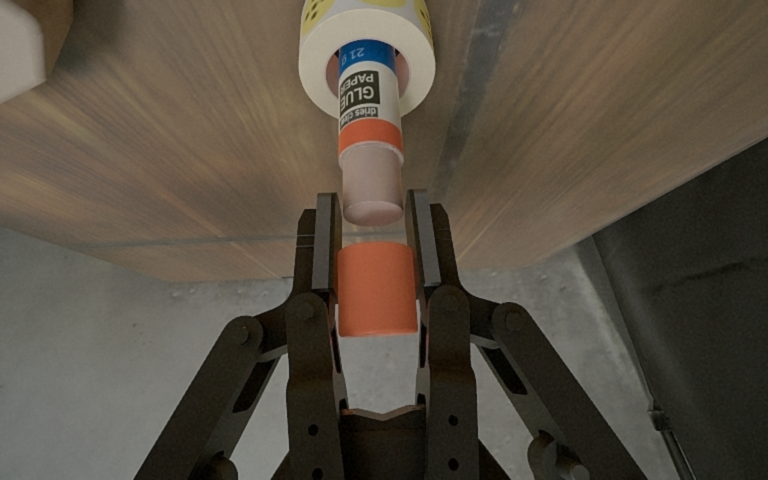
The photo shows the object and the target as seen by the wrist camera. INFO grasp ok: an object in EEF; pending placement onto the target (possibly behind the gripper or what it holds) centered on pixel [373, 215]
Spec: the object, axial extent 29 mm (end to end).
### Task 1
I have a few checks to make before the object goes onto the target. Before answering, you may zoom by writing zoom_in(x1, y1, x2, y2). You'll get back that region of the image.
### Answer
zoom_in(270, 120, 490, 340)
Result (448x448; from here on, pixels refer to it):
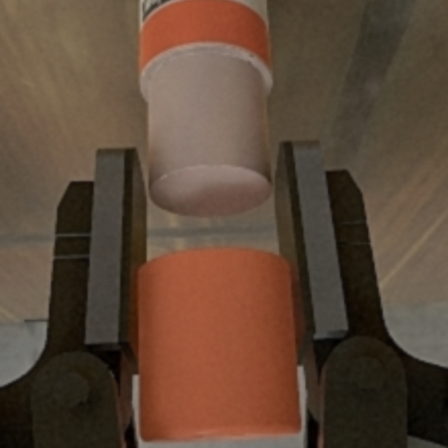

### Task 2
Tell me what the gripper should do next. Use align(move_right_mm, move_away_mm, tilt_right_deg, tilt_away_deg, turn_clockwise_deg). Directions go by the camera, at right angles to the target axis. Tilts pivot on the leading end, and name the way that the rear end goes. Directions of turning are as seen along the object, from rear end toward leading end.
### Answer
align(0.0, 3.1, 0, -1, 0)
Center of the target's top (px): (210, 194)
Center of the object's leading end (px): (214, 271)
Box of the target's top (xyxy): [148, 165, 273, 217]
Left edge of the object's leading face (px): (138, 274)
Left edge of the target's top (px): (148, 196)
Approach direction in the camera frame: [-0.05, -0.94, 0.34]
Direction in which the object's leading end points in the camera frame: [-0.05, -0.94, 0.32]
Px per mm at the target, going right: 5.2
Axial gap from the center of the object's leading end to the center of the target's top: 16.5 mm
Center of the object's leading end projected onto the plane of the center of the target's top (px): (210, 187)
